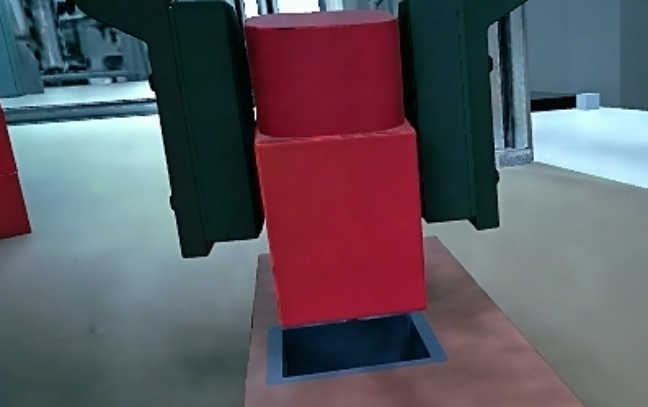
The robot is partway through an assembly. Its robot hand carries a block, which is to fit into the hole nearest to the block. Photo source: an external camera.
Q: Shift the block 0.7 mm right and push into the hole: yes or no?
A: No. That move goes the wrong way. Tilt the block's tail end 8° away from the camera, pivoting on its lower end. Move the block 0.7 mm left. Then slide it straight in.
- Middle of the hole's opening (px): (352, 342)
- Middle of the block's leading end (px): (349, 289)
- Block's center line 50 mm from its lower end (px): (325, 62)
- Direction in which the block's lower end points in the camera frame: [0.02, 0.89, 0.45]
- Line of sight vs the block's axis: 67°
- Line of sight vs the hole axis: 71°
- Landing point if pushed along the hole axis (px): (355, 343)
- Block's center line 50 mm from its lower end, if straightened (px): (323, 60)
